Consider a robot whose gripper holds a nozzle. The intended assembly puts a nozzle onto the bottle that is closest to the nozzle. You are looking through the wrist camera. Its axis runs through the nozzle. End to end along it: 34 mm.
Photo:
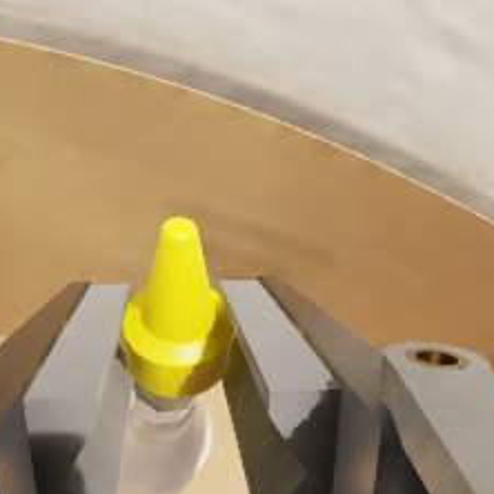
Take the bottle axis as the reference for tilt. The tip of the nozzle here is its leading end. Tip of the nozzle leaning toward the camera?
Yes

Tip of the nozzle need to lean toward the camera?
No

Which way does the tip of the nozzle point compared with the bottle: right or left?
Right

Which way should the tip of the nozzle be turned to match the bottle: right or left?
Left
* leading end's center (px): (177, 355)
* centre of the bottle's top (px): (166, 379)
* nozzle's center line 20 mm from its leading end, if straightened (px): (195, 307)
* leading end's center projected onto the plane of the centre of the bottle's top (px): (167, 381)
